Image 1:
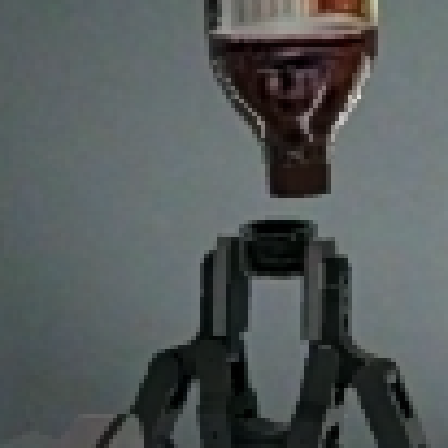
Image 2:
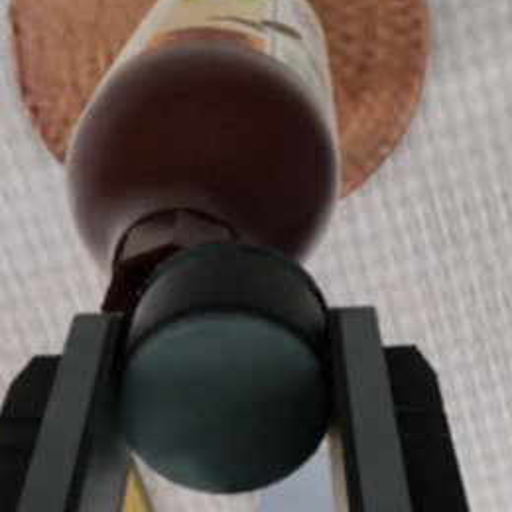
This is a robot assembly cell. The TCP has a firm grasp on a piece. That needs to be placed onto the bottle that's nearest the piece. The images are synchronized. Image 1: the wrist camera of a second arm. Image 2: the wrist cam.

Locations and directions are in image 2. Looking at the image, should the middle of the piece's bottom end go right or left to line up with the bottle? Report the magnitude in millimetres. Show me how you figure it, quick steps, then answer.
Leading end at (230, 330), bottle at (172, 308)
Gap along the axis ≈ 14.3 mm
Pushed straight on, it lands at (236, 281)
Its miss has a component of 58.1 px right
Scale that way ≈ 6.07 px/mm
Offset = 58.1 / 6.07 = 9.6 mm
=> 9.6 mm left
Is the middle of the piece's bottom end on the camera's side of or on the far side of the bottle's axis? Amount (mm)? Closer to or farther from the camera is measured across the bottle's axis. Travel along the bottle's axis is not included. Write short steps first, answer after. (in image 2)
Image 2: leading end at (230, 330), bottle at (172, 308)
Image 1: leading end at (277, 226), bottle at (298, 192)
Let g be the gap along the axis, d the offset away from image 2's camera, and s the offset to the right in image 2
s ≈ 9.6 mm
In image 2 it looks 1.3 mm out along the axis: 0.52 g + 0.85 d - 0.05 s = 1.3
In image 1 it looks 12.5 mm out along the axis: 0.98 g + 0.19 d - 0.02 s = 12.5
Solving: g = 14.2 mm, d = -6.6 mm
=> 6.6 mm to the camera's side
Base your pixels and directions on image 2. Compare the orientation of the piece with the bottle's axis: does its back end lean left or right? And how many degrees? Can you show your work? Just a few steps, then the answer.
Leading end at (230, 330)
10 mm back along its center line: (227, 371)
If it were straight, that would be at (226, 370)
The difference has a component of 1.1 px right
At about 7.26 px/mm, that's 1.1 / 7.26 = 0.2 mm
Its back end leans asin(0.2 / 10) = 1° that way, so its leading end points left
=> 1° right
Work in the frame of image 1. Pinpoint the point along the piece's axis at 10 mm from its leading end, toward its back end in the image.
(278, 251)
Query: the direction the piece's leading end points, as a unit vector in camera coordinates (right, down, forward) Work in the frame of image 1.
[0.00, -0.97, -0.25]
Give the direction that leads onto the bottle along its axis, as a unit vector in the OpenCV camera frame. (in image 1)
[-0.01, -0.96, -0.27]
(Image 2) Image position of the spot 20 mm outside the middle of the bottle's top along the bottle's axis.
(154, 381)
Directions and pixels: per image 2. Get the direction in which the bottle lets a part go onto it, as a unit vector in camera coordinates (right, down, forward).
[0.01, -0.25, 0.97]
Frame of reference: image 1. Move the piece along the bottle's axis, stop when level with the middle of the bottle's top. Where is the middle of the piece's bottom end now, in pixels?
(275, 189)
